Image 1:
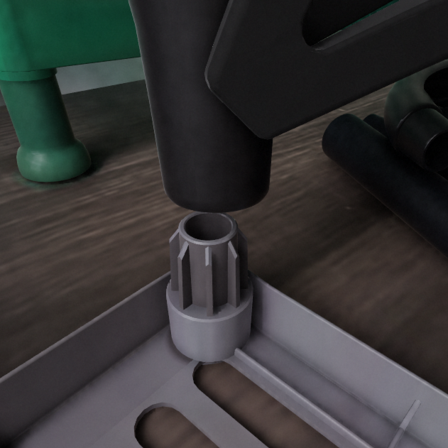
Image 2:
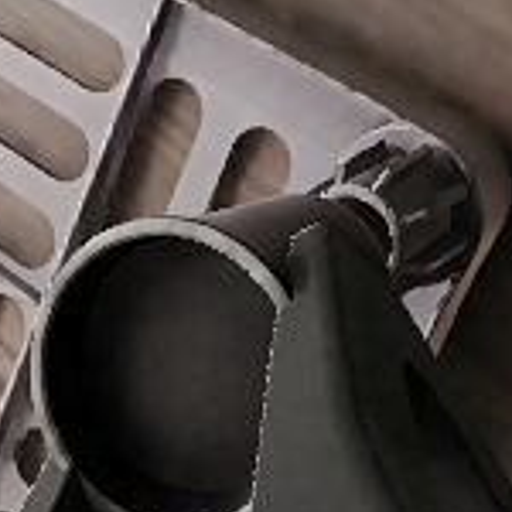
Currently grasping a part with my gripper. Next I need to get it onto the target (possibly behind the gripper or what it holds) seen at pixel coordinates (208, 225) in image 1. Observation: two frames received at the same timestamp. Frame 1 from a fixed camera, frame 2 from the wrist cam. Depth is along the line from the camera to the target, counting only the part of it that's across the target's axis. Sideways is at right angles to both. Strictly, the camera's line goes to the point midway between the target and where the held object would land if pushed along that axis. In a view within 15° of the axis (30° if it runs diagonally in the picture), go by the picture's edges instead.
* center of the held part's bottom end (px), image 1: [217, 192]
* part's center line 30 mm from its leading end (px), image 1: [210, 33]
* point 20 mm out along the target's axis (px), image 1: [204, 147]
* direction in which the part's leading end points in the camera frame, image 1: [-0.03, 0.82, 0.57]
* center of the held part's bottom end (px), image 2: [305, 285]
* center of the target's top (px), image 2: [351, 240]
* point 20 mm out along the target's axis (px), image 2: [284, 279]
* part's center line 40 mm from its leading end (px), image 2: [165, 379]
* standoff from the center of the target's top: 1.09 cm
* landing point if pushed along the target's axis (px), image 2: [339, 264]
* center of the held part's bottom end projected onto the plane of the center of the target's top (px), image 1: [218, 231]

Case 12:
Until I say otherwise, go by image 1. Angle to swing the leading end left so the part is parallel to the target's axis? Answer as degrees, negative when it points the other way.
1

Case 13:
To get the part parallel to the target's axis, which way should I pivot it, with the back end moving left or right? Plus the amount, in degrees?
right, 1°

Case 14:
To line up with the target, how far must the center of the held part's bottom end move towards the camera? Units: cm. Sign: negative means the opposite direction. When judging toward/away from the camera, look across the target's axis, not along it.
-0.27

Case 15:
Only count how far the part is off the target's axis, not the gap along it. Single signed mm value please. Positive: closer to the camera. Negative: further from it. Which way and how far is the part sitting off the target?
2.7

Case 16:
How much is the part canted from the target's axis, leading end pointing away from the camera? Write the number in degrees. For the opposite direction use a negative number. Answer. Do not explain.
-8

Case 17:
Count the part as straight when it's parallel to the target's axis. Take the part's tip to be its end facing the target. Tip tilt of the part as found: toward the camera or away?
As found, the tip is tilted 8° toward the camera.

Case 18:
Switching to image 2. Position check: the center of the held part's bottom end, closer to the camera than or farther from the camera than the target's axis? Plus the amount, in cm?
farther, 0.32 cm

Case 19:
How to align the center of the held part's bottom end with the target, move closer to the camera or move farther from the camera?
closer
